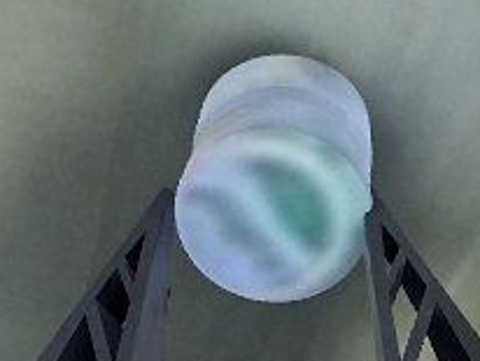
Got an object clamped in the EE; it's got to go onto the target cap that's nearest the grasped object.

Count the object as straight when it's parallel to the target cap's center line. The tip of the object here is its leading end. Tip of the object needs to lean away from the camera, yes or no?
No
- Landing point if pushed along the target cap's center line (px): [280, 164]
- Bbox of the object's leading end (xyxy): [189, 98, 369, 262]
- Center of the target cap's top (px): [281, 165]
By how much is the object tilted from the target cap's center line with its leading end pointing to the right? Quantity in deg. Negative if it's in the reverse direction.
1.7
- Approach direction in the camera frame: [0.09, -0.40, 0.91]
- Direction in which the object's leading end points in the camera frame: [0.10, -0.20, 0.97]
